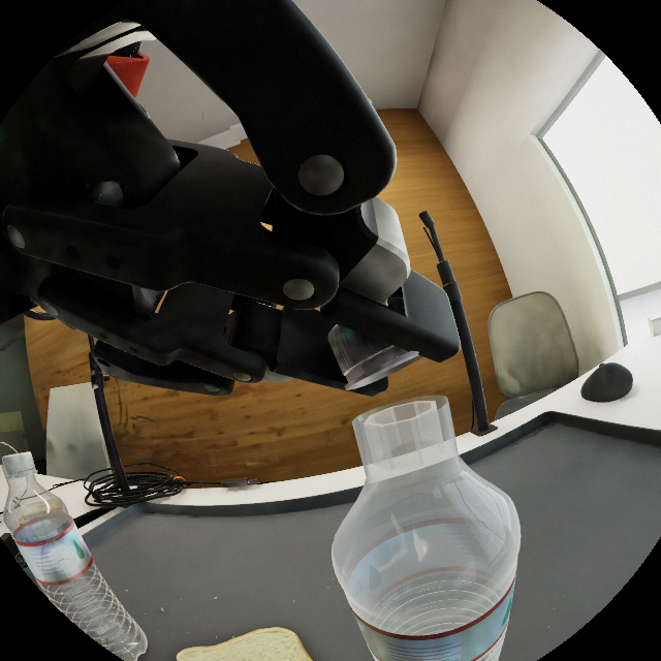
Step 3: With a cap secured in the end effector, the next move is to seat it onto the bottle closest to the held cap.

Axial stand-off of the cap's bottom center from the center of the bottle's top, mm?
11.8 mm

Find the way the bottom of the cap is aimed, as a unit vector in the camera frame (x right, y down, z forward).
[0.39, 0.87, -0.29]

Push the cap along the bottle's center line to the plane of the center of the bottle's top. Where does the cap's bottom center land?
[402, 411]

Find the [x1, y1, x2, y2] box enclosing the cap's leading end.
[346, 347, 437, 391]

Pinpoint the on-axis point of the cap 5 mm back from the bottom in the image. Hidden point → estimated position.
[384, 354]

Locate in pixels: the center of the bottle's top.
[400, 412]

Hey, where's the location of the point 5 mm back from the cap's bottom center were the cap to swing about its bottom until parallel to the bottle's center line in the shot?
[387, 353]

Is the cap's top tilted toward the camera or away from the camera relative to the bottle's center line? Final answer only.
away

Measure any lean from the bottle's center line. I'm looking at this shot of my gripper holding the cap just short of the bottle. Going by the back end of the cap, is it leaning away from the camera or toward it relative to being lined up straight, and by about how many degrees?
Away from the camera, 7.9°

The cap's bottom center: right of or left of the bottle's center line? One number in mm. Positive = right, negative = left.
0.5

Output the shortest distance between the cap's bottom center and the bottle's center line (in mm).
0.5
